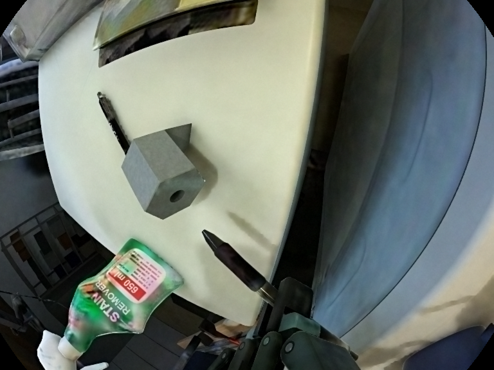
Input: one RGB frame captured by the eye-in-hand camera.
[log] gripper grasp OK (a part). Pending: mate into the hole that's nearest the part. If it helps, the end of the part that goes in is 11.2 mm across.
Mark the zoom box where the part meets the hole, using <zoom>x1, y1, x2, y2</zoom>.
<zoom>150, 190, 280, 320</zoom>
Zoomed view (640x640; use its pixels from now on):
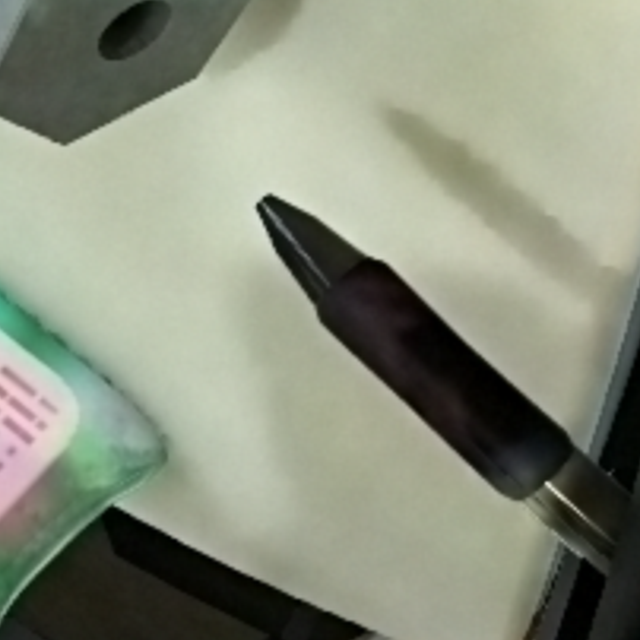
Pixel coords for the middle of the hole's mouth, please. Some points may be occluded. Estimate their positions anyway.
(134, 30)
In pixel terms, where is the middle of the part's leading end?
(262, 200)
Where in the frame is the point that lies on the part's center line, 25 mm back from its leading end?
(403, 344)
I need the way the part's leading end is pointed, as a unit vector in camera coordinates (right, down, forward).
[-0.72, -0.66, 0.23]
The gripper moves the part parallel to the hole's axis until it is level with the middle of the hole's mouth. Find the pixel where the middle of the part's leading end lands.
(134, 30)
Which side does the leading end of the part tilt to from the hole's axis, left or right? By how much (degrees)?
4.7 degrees left
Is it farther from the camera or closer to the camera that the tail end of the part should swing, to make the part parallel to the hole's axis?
Closer
